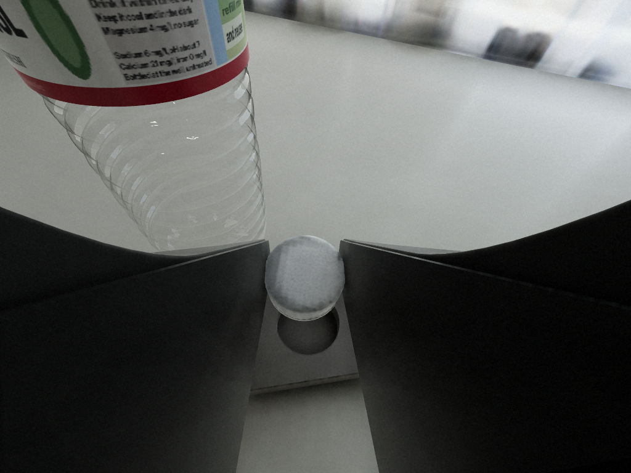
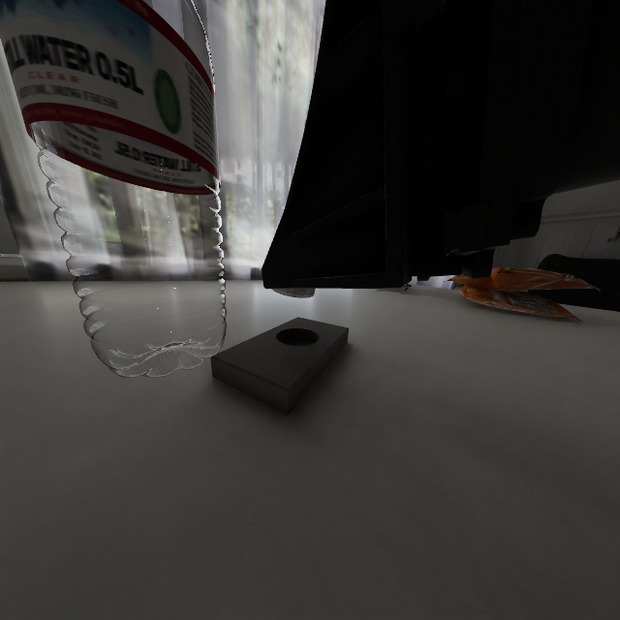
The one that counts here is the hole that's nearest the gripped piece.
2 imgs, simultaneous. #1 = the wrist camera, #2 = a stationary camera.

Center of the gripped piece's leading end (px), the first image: (304, 282)
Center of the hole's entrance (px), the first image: (308, 321)
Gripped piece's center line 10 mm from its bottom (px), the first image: (304, 274)
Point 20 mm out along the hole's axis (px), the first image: (309, 304)
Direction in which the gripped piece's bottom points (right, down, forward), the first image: [-0.05, 0.44, 0.90]
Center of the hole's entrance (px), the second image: (297, 336)
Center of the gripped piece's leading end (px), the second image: (292, 290)
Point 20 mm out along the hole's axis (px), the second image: (299, 308)
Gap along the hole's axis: 31.7 mm
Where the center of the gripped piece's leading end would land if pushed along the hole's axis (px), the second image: (291, 335)
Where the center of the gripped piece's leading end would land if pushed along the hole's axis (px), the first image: (302, 313)
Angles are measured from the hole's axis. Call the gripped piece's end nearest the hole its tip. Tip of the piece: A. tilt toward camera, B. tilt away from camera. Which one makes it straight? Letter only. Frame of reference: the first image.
A
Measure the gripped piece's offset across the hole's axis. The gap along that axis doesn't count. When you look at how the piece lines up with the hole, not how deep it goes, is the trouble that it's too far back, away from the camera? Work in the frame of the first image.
Yes
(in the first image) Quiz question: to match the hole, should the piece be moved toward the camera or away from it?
Toward it
